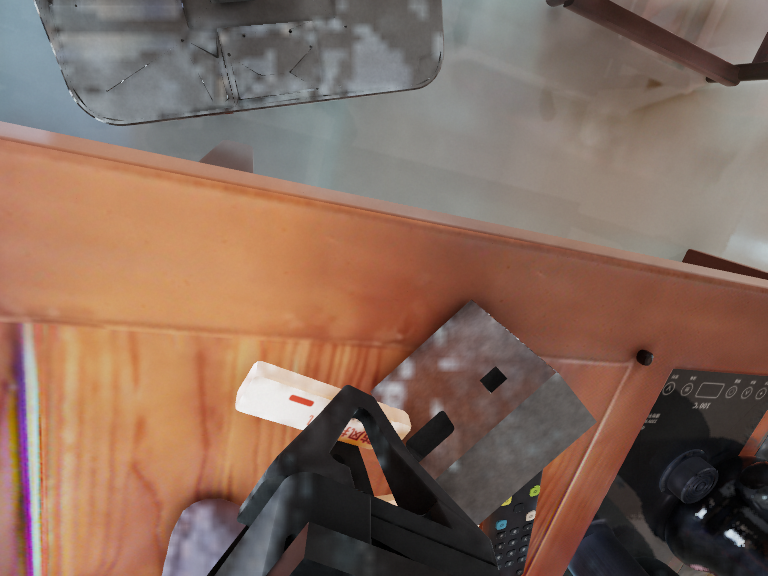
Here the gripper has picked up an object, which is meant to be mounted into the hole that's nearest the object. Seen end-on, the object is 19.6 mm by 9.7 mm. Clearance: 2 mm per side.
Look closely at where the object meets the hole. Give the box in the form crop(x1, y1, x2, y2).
crop(220, 230, 500, 510)
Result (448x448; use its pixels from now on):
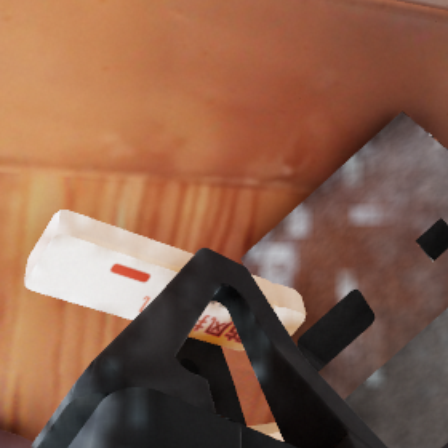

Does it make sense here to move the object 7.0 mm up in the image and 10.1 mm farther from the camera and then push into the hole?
No. That move goes the wrong way. Swing the object's back end 17° up in the image and 8° closer to the camera, pivoting on its leading end. Roll it 9° counterclockwise, as seen from its back end. Move the object 7.0 mm up in the image and 10.1 mm closer to the camera. Then slide it straight in.

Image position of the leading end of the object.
[287, 326]

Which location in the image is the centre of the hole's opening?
[334, 330]

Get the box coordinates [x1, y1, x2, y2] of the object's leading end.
[268, 295, 308, 356]

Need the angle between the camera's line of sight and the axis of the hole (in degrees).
45°

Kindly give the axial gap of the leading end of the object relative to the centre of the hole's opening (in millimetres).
5.6 mm

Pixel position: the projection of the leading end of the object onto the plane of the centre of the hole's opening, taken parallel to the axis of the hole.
[299, 335]

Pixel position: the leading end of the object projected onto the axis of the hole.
[322, 320]

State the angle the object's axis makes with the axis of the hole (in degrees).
18°
